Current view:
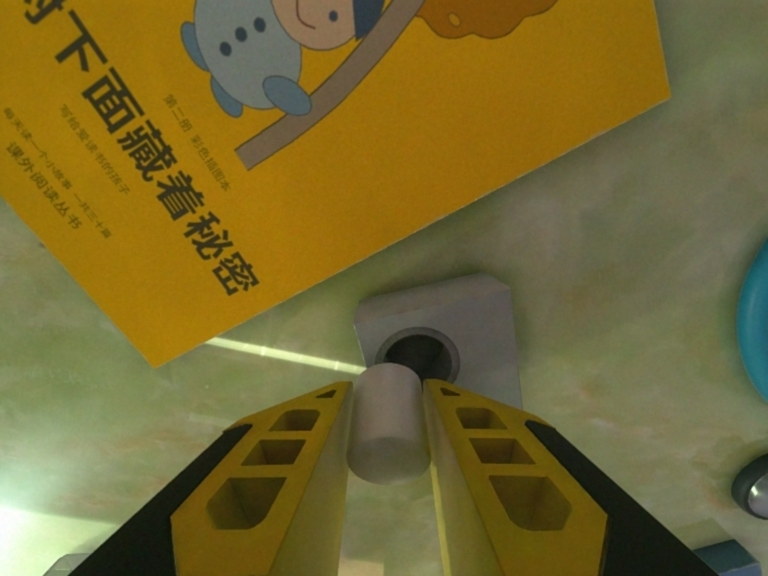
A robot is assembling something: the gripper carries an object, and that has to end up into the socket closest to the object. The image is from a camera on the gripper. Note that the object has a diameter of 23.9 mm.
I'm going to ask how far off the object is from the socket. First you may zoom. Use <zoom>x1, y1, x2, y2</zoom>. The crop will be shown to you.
<zoom>320, 300, 520, 500</zoom>
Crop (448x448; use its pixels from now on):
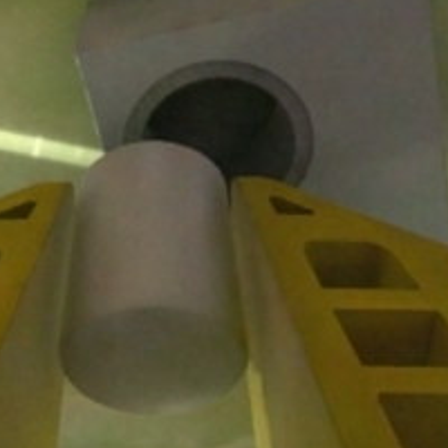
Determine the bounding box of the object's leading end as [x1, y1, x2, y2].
[78, 141, 226, 245]
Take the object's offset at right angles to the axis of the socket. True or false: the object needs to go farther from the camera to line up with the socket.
False
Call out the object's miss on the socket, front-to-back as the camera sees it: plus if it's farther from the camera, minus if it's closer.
+5.8 mm
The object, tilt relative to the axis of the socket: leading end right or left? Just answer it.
Right
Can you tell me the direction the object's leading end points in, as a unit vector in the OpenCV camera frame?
[0.01, -0.47, 0.88]
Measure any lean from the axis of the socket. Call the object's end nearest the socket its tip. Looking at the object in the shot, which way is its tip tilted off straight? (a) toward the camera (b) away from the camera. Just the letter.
a
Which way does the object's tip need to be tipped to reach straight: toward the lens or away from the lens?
Away from the lens, by 11°.
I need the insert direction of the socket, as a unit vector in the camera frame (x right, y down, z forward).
[0.00, -0.28, 0.96]
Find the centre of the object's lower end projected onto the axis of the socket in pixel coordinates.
(220, 159)
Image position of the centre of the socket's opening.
(218, 147)
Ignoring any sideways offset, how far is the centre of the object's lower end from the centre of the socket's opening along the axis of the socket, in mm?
3.2 mm
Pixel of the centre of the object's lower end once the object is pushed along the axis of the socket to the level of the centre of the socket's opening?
(152, 184)
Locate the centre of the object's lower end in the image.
(152, 196)
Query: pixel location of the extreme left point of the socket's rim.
(140, 155)
